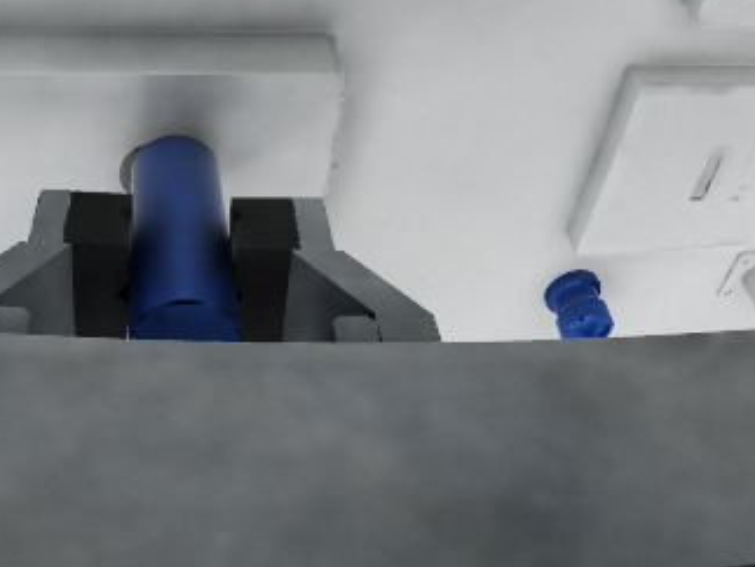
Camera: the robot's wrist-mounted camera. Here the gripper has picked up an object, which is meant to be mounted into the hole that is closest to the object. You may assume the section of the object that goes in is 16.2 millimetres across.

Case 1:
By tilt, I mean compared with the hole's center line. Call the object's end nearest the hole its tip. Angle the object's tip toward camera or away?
toward

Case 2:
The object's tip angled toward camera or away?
away

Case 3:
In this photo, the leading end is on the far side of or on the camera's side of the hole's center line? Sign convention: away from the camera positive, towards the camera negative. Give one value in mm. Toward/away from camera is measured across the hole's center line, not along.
-4.0

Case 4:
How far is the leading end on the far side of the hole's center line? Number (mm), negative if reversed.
-4.0

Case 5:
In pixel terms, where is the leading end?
[175, 172]

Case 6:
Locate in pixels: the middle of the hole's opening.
[164, 174]

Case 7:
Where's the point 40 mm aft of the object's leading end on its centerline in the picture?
[182, 305]

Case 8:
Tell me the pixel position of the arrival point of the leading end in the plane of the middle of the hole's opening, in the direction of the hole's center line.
[174, 158]
